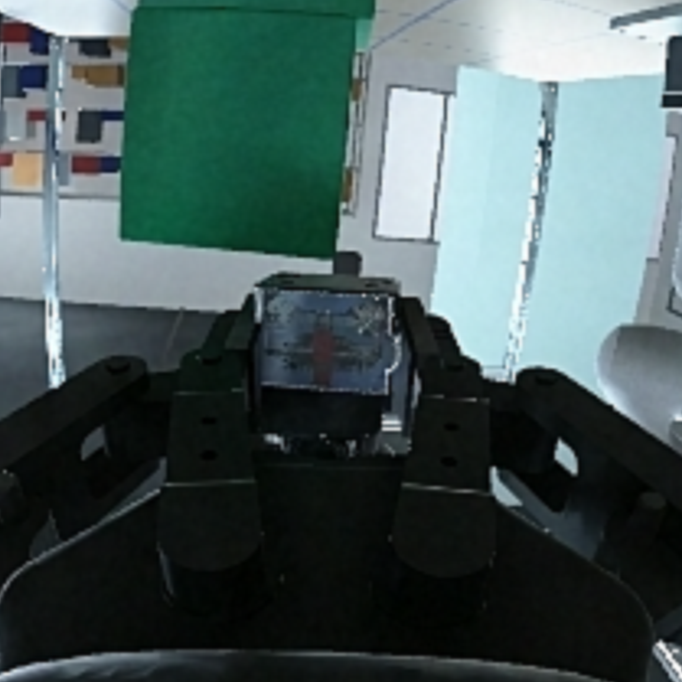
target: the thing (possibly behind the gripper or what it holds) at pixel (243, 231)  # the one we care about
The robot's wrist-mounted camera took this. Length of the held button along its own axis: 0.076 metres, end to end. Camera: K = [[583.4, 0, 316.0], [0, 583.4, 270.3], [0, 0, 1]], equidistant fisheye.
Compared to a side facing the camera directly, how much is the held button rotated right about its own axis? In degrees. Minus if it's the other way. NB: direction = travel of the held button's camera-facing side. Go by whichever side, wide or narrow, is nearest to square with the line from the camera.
-7
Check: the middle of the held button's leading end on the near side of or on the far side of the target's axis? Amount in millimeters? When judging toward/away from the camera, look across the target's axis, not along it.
Hard to tell from this view: probably between 16.0 mm to the near side and 1.0 mm to the far side. A closer look or another angle would help.
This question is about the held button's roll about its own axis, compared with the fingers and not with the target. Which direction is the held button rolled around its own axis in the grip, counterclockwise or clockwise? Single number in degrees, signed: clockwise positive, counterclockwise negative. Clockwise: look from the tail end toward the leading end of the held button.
-7
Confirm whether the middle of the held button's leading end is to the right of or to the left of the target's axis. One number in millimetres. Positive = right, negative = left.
22.8
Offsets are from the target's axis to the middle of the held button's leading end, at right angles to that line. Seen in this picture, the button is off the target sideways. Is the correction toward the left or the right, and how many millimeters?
Toward the left, 22.8 mm
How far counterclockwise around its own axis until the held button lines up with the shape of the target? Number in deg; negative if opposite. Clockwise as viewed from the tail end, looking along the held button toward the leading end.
-6
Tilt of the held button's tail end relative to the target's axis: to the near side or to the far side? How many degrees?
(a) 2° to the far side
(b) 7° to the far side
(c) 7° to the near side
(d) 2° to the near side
c
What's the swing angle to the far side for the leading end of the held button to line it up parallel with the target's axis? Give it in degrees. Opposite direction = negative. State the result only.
-7
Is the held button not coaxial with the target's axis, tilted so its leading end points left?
Yes
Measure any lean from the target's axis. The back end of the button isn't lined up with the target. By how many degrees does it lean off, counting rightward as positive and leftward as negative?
+3°
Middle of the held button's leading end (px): [331, 280]
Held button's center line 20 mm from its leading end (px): [327, 358]
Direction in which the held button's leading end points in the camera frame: [0.04, -0.99, -0.12]
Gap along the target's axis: 10.6 mm
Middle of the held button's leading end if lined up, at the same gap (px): [240, 272]
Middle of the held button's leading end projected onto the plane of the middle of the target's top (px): [335, 239]
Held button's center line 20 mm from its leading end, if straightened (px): [323, 354]
